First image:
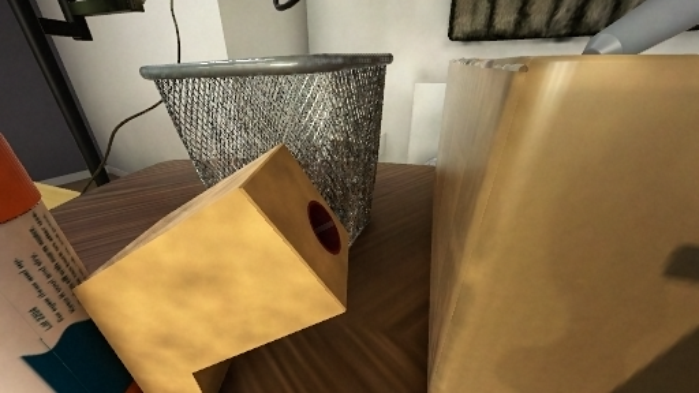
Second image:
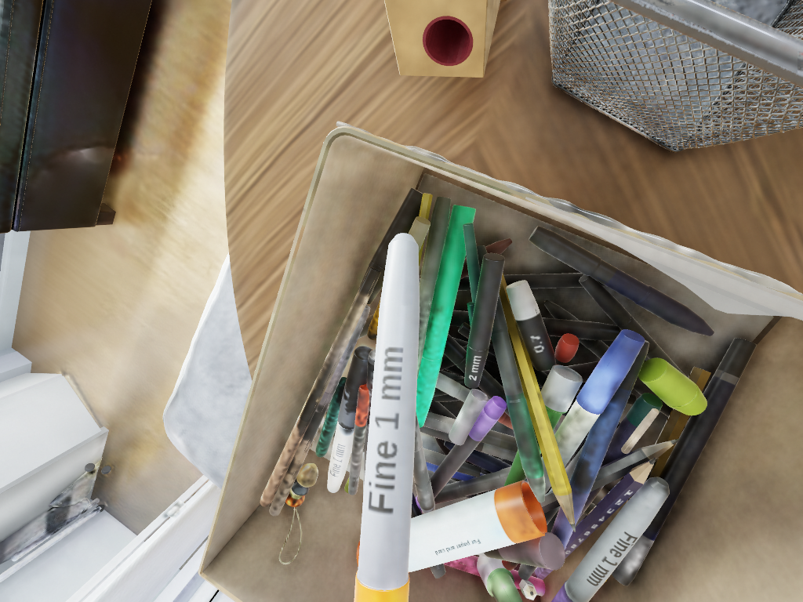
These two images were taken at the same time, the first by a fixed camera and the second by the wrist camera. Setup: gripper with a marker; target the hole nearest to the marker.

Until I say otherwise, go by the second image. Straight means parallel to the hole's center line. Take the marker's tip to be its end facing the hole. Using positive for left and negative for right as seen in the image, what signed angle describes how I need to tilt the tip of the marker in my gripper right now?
-10°
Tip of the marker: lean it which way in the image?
Right
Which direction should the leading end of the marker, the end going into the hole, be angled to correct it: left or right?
right
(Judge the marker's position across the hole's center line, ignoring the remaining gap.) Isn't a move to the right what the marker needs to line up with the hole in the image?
No
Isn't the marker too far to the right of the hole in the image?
Yes
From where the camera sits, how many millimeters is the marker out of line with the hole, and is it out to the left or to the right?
2 mm, to the right
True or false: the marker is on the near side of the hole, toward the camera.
True
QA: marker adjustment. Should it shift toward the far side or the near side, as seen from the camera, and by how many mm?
Far side, 7 mm
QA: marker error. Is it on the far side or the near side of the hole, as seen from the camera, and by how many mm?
Near side, 7 mm
